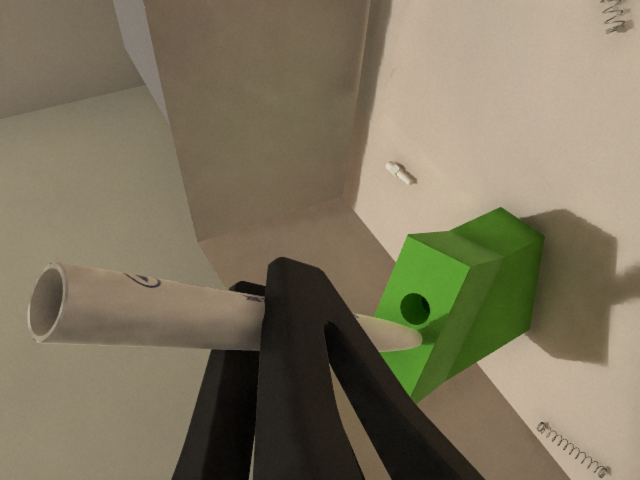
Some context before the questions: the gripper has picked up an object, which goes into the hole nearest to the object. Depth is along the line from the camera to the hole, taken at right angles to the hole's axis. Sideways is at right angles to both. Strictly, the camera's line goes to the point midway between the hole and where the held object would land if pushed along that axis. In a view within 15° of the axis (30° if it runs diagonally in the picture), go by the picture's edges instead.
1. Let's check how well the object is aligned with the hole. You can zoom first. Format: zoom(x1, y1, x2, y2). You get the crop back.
zoom(340, 280, 470, 410)
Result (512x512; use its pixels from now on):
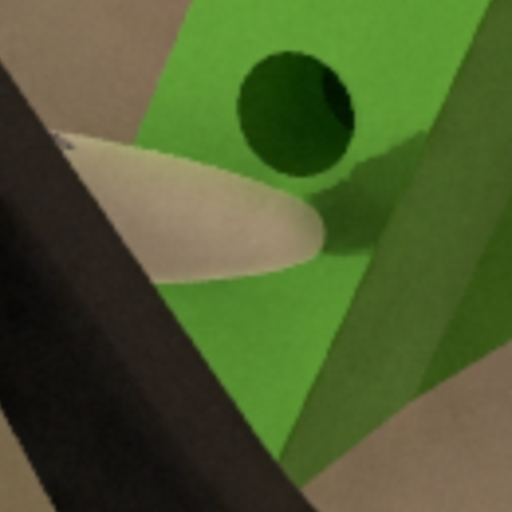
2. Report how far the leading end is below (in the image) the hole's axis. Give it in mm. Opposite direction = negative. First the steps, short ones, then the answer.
Leading end at (299, 232), hole at (294, 114)
Gap along the axis ≈ 1.5 mm
Pushed straight in, it lands at (307, 228)
Its miss has a component of 108.9 px down in the image
Scale that way ≈ 13.43 px/mm
Offset = 108.9 / 13.43 = 8.1 mm
Final answer: 8.1
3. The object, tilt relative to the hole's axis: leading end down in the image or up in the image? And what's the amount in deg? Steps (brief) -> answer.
Leading end at (299, 232)
20 mm back along its center line: (168, 219)
If it were straight, that would be at (174, 296)
The difference has a component of 72.9 px up in the image
At about 15.32 px/mm, that's 72.9 / 15.32 = 4.8 mm
Its tail end leans asin(4.8 / 20) = 14° that way, so its leading end points down in the image
Final answer: 14 degrees down
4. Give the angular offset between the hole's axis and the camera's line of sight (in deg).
27
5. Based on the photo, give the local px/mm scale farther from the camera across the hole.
11.7
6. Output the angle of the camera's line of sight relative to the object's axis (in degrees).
26
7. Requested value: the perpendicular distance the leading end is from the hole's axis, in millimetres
8.7
